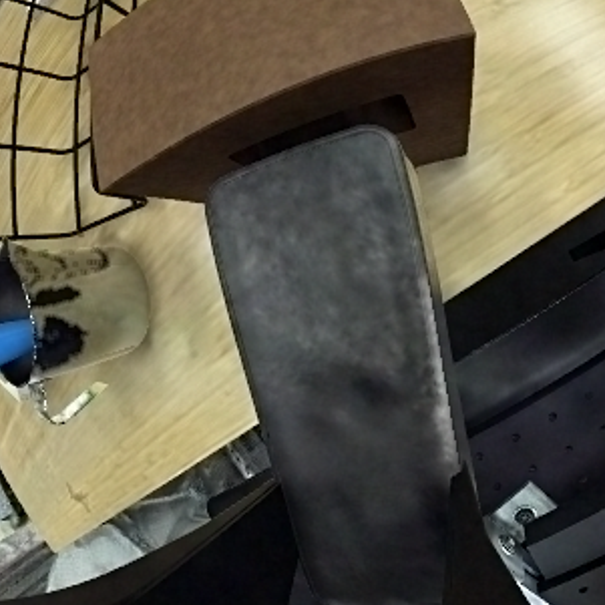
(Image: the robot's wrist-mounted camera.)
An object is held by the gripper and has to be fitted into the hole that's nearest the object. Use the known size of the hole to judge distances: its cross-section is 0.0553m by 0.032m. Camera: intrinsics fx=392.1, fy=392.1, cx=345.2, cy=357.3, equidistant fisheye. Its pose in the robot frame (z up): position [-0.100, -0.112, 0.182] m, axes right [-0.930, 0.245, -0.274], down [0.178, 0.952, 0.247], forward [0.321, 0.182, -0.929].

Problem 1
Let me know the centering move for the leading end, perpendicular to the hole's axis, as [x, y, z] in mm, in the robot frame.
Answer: [-2.5, 0.0, -15.2]

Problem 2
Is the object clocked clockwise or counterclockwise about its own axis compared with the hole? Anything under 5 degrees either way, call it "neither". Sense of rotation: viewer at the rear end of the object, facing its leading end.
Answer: neither

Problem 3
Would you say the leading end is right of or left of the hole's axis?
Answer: Left

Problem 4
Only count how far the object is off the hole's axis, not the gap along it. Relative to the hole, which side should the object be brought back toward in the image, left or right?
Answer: Right

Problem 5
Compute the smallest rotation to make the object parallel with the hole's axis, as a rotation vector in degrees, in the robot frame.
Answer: [-3, 0, 1]

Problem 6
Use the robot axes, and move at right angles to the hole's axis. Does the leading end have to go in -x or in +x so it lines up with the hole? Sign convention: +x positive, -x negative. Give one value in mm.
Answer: -2.5

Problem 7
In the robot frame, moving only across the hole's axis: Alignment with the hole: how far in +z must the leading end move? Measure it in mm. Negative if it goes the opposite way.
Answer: -15.2

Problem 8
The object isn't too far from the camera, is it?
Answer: No, it isn't.

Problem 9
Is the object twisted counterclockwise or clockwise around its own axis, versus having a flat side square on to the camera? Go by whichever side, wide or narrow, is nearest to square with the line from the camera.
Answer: Counterclockwise

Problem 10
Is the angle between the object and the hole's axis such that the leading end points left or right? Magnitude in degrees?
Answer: Right, 1 degree

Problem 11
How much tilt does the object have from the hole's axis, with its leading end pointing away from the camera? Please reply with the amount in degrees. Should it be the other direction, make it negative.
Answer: +3

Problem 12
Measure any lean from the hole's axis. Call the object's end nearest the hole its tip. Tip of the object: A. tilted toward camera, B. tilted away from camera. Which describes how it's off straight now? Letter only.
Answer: B

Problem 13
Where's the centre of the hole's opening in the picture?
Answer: (323, 139)

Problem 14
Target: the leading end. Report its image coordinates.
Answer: (305, 162)

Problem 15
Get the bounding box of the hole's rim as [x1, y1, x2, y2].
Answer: [231, 95, 415, 176]

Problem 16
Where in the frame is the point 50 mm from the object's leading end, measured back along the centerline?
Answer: (347, 344)

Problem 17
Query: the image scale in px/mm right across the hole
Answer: 3.3

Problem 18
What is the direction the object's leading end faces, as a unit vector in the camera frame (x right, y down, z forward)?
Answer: [-0.22, -0.97, -0.13]

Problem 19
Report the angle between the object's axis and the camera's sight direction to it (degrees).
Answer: 68 degrees

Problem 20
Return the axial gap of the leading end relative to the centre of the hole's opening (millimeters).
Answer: 10.8 mm

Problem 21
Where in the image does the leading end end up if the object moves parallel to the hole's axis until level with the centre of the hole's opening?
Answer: (296, 127)

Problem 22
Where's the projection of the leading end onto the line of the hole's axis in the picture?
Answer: (331, 170)

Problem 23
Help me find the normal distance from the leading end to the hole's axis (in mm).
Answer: 15.4 mm
